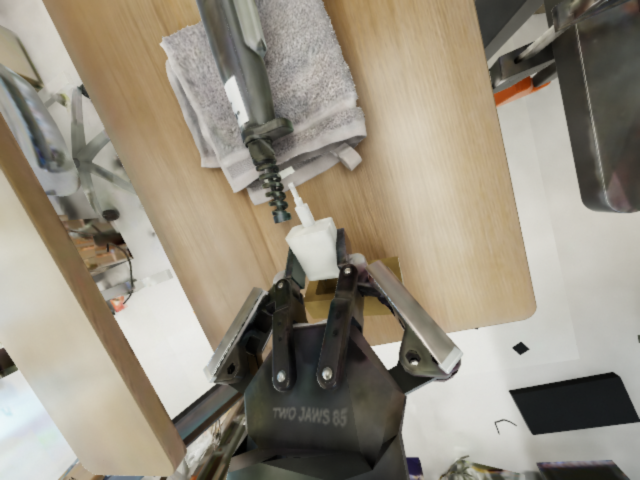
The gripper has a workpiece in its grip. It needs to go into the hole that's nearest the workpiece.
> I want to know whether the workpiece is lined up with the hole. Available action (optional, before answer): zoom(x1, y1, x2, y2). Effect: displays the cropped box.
zoom(210, 130, 400, 320)
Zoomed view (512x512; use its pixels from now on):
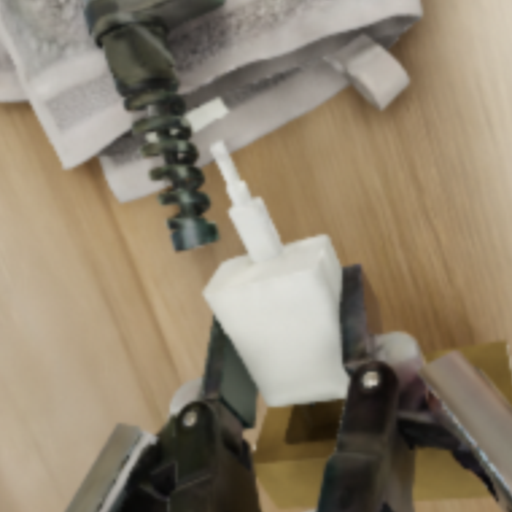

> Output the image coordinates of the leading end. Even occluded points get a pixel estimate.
(331, 399)

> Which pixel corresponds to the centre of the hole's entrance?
(338, 414)

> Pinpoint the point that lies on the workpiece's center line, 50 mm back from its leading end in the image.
(272, 281)

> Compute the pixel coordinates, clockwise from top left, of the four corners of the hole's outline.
(294, 398), (394, 384), (391, 433), (282, 445)

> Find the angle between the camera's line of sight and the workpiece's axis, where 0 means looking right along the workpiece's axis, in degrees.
50 degrees

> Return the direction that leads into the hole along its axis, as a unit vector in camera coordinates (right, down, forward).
[0.38, 0.78, 0.49]

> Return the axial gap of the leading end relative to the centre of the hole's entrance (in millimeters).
9.8 mm

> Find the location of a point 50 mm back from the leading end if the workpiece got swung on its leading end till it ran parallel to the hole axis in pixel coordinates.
(272, 283)

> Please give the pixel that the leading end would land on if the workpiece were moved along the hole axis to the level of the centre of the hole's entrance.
(341, 418)

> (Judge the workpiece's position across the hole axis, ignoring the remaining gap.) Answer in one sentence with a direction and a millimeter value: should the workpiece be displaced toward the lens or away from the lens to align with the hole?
It should be displaced 2.4 mm away from the lens.

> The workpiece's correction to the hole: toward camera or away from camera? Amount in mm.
Away from camera, 2.4 mm.

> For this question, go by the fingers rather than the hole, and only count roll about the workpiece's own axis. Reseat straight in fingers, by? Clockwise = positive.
-7°

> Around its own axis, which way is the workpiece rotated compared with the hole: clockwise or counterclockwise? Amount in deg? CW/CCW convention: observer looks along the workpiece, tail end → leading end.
clockwise, 1 degree

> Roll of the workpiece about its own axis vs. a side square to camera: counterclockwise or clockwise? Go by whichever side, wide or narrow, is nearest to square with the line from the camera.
clockwise
